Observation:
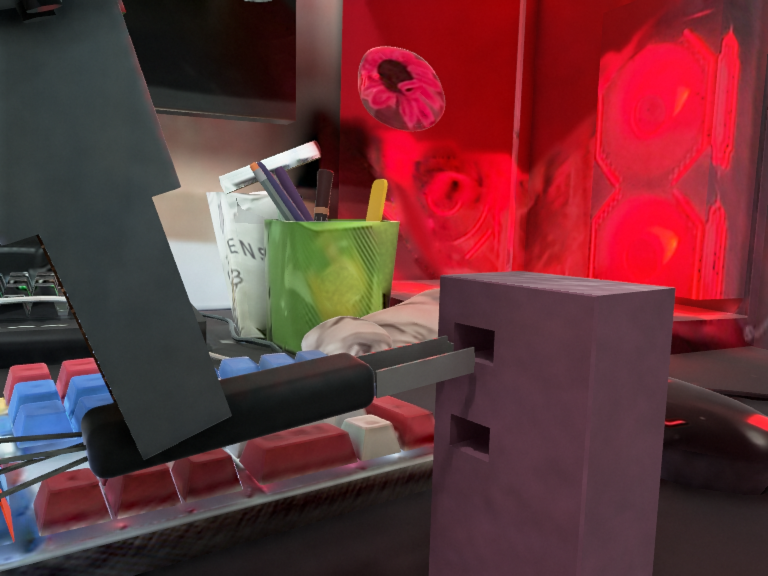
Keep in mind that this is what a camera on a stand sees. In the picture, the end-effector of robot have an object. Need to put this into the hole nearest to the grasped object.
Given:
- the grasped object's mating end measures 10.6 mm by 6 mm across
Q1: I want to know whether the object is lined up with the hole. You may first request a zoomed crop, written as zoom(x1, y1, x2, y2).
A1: zoom(360, 270, 560, 470)
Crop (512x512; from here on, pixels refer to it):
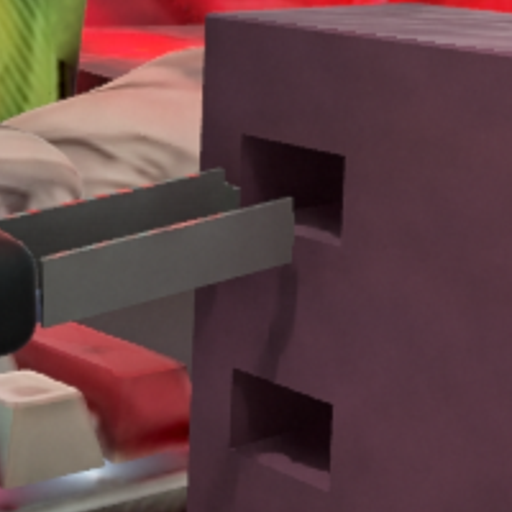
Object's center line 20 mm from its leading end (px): x=76, y=257

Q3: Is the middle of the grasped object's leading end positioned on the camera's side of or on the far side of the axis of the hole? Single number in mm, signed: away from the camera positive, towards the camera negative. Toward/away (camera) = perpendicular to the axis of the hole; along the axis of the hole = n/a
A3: +2.2
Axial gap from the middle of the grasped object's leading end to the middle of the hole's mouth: 2.2 mm

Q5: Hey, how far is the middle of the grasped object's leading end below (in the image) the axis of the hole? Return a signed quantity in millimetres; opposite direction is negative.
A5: +1.7
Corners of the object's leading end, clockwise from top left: x=225, y=166, x=297, y=198, x=295, y=260, x=224, y=226

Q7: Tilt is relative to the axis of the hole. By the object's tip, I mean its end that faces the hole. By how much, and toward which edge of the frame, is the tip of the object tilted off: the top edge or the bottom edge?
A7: 4° toward the top edge

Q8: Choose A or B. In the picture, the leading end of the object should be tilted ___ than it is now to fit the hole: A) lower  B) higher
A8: A

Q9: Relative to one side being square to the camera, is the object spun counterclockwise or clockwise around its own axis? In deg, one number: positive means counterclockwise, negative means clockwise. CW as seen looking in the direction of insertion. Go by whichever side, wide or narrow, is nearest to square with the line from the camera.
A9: -25
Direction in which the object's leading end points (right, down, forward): [0.85, -0.14, 0.50]

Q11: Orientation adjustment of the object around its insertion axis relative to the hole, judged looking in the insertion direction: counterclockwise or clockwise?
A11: counterclockwise

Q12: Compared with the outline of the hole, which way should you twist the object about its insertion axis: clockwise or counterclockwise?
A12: Twist it counterclockwise.
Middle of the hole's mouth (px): x=289, y=188
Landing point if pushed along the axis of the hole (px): x=276, y=209
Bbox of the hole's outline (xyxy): [238, 133, 345, 246]

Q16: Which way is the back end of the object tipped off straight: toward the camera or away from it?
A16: The back end is tipped away from the camera.

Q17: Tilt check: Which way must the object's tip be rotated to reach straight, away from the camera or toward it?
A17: The tip must be rotated 9° away from the camera.
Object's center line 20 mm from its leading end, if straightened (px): x=94, y=239
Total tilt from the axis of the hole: 10°
